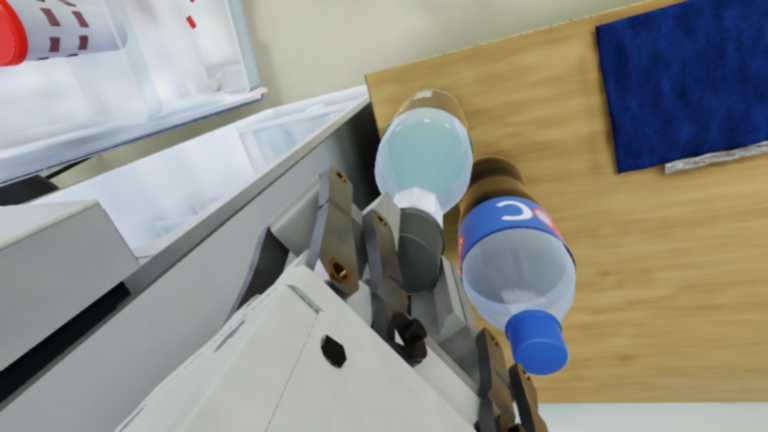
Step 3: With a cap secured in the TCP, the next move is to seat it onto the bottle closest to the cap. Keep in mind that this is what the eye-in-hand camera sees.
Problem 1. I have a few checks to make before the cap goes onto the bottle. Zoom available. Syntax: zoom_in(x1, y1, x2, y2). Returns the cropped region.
zoom_in(350, 180, 450, 280)
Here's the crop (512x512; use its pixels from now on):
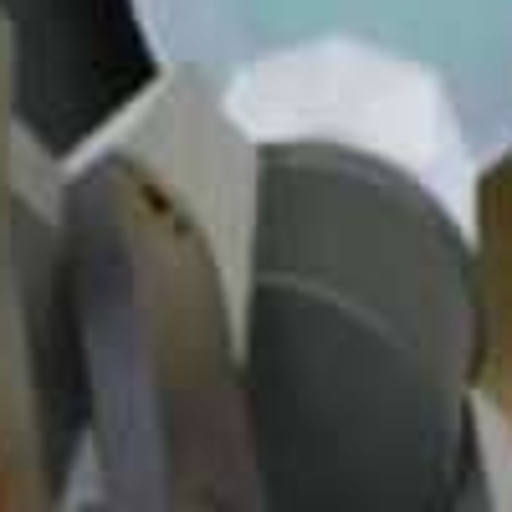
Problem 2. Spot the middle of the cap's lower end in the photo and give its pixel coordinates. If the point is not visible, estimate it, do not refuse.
[305, 308]
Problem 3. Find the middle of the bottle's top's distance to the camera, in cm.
18.2 cm
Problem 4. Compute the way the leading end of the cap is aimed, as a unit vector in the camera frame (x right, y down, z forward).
[0.22, -0.40, 0.89]
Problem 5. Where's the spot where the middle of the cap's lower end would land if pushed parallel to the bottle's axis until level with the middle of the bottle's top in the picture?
[307, 294]
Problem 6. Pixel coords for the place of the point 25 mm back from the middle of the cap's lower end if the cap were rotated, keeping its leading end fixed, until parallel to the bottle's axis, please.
[280, 450]
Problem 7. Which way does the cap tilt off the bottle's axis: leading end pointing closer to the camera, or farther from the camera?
farther
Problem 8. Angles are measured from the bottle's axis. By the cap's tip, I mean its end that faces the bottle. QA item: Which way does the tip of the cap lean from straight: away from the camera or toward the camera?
The tip leans 2.9° away from the camera.
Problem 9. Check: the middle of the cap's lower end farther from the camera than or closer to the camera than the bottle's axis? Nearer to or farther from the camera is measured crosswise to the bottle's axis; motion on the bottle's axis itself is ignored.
farther
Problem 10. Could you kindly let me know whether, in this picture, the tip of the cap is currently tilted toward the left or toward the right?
The tip is tilted toward the right.
